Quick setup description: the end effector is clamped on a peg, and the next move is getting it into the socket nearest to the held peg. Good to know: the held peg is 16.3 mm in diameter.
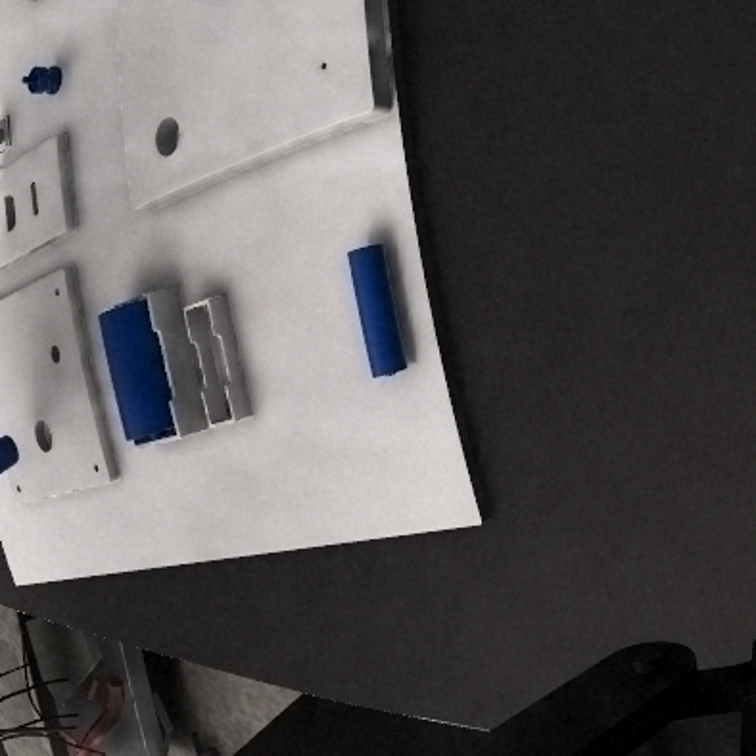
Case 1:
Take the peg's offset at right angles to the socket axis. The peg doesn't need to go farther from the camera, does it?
No, it doesn't.
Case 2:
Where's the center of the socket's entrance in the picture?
[43, 436]
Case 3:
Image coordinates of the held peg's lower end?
[10, 449]
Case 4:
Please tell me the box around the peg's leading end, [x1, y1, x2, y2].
[2, 434, 19, 463]
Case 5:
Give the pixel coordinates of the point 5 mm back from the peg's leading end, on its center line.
[4, 453]
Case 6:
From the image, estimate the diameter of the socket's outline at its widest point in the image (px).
33 px
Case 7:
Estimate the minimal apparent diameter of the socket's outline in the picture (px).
15 px
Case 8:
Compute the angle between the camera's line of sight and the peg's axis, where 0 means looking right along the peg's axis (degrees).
59.3°
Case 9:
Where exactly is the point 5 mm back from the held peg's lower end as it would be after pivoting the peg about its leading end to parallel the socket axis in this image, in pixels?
[4, 451]
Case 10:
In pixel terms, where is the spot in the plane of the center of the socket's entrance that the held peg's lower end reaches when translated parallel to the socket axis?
[33, 440]
